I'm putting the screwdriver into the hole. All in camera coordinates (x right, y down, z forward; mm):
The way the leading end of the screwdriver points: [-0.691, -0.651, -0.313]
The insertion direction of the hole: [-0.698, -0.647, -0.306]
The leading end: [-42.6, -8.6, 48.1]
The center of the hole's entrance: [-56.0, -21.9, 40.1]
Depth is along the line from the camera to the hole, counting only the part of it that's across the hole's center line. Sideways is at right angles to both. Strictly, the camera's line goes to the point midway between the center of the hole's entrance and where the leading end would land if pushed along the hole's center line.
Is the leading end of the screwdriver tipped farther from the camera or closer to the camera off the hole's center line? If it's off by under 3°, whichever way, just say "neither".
neither
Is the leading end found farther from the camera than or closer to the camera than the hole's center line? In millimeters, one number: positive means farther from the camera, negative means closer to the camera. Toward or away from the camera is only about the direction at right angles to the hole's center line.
2.0
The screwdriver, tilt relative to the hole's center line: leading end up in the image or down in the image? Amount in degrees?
0°
